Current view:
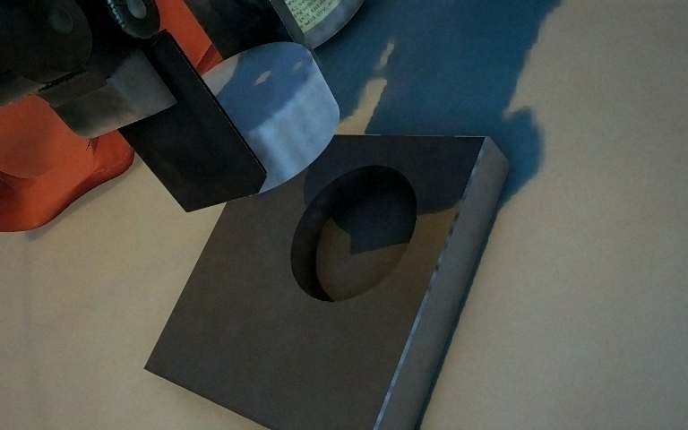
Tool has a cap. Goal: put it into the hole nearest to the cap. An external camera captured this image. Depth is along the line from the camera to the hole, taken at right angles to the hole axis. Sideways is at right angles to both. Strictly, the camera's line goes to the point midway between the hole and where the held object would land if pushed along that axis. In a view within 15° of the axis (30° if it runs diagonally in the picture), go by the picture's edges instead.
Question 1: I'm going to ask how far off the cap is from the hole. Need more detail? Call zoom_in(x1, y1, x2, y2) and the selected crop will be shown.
zoom_in(150, 30, 510, 390)
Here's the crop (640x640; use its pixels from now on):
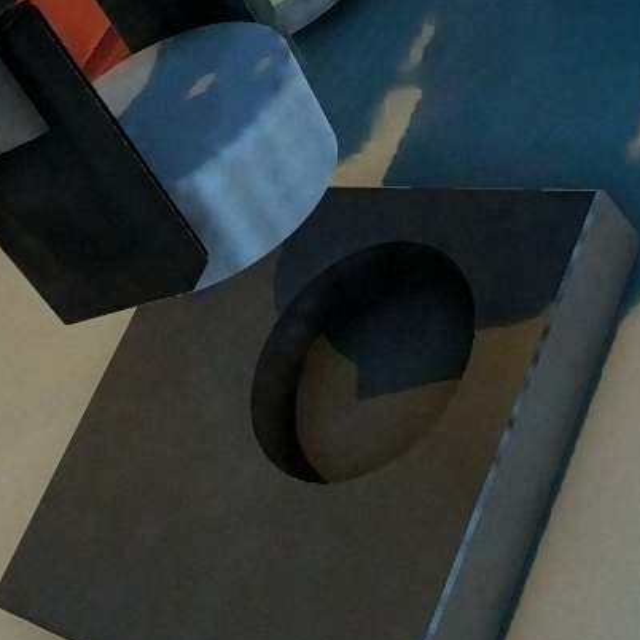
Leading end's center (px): x=209, y=197
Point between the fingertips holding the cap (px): x=201, y=197
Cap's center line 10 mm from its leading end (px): x=174, y=143
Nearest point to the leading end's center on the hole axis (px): x=227, y=252
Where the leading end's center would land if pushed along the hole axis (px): x=334, y=303
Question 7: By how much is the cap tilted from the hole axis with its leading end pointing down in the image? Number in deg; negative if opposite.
15
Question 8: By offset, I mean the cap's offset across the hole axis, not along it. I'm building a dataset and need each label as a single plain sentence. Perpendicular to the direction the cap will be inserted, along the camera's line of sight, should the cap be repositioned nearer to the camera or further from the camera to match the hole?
It should be repositioned nearer to the camera.
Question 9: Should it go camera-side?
Yes.
